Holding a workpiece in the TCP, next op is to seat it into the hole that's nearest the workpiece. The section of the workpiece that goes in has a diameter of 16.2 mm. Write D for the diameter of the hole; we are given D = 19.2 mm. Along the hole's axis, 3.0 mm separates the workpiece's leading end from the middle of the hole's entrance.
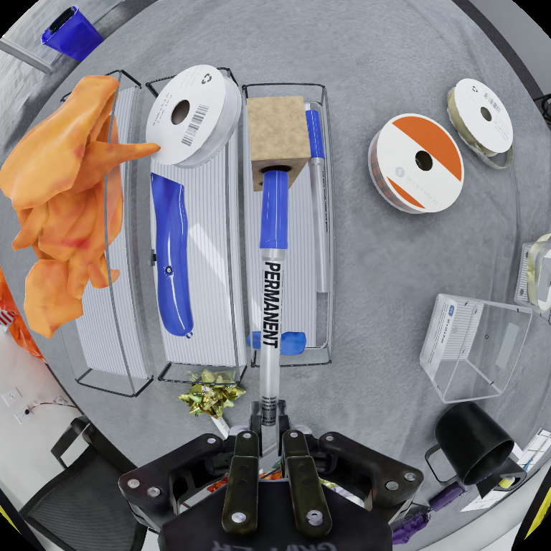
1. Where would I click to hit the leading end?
[276, 174]

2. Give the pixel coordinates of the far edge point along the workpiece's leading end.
[276, 178]

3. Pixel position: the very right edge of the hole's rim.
[291, 168]

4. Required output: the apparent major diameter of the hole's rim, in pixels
31

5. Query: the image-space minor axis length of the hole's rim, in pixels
8

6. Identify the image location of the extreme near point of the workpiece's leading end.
[275, 169]

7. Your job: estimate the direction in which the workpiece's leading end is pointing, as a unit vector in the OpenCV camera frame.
[0.03, -1.00, -0.05]

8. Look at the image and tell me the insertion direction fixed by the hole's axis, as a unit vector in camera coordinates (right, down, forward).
[-0.09, -0.98, -0.16]

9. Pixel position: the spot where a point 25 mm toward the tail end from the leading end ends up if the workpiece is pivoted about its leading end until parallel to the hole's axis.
[279, 213]

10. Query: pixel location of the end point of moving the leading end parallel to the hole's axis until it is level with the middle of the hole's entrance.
[275, 169]

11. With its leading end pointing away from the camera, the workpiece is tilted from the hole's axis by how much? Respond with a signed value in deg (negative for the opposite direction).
6.4

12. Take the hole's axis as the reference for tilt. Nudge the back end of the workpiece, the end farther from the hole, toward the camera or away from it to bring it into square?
Away from it

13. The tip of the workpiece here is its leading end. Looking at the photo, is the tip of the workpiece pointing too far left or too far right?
It's pointing too far right.

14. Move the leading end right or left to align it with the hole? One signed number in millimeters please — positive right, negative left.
0.2

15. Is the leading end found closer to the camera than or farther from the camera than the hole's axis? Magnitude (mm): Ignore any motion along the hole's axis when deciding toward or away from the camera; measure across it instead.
Unclear from this view: somewhere between 2.0 mm closer and 9.0 mm farther. I'd look again from closer, or from another side.
